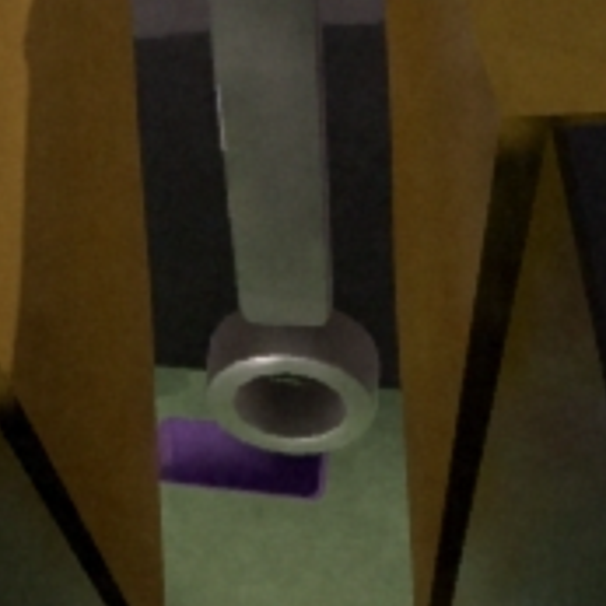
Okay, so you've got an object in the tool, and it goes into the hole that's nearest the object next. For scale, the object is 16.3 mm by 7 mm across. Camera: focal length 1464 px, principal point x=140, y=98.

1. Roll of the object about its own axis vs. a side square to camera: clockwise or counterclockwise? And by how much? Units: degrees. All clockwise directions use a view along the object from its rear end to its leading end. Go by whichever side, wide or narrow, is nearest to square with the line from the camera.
7° clockwise
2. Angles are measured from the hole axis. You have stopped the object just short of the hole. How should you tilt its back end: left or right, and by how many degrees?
Right, 2°
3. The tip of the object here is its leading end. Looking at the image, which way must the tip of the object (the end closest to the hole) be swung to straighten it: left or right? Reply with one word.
left
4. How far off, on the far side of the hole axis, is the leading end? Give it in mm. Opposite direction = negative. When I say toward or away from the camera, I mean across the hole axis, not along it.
-3
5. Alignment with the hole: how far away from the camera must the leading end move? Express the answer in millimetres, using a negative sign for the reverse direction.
3
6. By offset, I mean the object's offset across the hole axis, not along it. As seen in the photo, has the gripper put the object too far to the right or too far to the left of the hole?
It has put it too far to the right.
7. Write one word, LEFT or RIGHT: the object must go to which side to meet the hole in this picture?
LEFT
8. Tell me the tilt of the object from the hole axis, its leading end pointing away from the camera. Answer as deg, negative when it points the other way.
1
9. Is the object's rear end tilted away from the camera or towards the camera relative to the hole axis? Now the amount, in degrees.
1° towards
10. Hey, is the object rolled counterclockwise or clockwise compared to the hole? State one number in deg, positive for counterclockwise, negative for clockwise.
2
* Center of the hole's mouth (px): x=239, y=457
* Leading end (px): x=294, y=427
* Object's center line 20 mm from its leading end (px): x=285, y=299
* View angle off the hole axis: 34°
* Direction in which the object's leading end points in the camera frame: [0.11, 0.72, 0.68]
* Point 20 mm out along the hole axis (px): x=233, y=338
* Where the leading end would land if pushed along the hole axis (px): x=295, y=485
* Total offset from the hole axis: 7 mm
